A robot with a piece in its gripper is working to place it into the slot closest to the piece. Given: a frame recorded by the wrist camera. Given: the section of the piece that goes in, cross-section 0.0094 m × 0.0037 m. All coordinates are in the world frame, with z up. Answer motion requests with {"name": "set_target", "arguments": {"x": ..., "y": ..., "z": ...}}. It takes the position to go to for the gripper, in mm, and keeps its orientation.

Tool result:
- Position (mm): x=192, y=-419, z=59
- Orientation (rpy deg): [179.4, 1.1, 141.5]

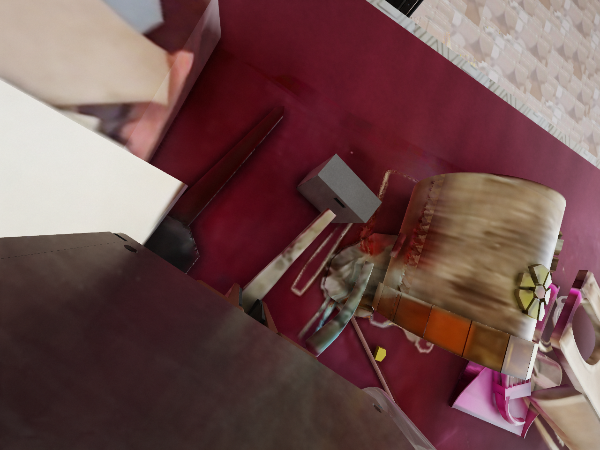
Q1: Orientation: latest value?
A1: [179.4, 1.1, 141.5]

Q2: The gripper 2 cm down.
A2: {"name": "set_target", "arguments": {"x": 192, "y": -419, "z": 39}}
